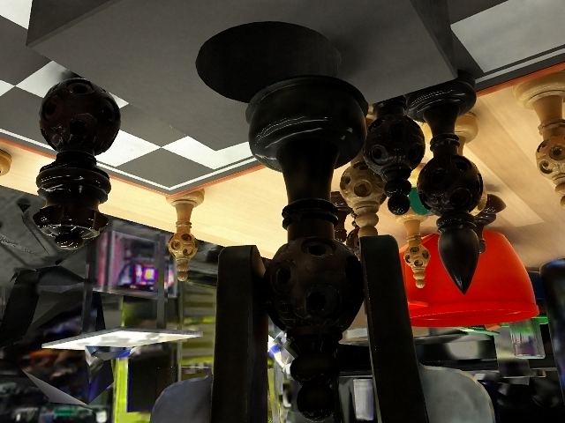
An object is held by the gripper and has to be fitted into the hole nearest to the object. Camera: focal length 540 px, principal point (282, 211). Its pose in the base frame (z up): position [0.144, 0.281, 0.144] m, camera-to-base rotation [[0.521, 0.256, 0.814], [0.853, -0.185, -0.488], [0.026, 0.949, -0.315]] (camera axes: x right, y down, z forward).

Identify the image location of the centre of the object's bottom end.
(306, 112)
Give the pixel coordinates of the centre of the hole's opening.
(268, 68)
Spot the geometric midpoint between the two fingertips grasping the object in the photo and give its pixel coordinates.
(310, 254)
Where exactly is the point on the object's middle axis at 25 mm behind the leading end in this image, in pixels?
(311, 208)
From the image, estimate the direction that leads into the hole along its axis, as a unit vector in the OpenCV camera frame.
[-0.03, -0.95, 0.31]
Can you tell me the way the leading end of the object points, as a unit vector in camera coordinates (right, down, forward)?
[-0.02, -0.92, 0.40]
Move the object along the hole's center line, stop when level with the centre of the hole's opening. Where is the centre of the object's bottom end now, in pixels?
(304, 69)
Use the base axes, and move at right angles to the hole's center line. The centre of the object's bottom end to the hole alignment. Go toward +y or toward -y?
-y
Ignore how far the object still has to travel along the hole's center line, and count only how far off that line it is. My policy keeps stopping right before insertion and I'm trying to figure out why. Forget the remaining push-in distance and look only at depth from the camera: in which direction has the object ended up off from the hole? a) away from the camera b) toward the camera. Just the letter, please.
a
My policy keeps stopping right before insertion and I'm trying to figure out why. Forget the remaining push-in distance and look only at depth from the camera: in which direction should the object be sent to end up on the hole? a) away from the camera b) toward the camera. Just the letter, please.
b
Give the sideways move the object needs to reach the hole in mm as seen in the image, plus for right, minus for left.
-8.7 mm
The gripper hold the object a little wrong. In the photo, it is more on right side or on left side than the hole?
Right side
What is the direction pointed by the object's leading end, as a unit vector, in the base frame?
[0.08, -0.05, -1.00]
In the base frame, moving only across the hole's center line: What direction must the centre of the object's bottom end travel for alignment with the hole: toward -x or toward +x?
-x
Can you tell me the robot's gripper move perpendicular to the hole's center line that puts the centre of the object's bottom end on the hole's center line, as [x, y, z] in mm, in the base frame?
[-5.4, -6.9, 0.0]
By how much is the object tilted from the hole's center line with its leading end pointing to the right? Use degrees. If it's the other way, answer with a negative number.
0
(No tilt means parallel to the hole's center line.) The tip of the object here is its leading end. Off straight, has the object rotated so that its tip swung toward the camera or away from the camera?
Away from the camera
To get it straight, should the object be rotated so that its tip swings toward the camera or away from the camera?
Toward the camera
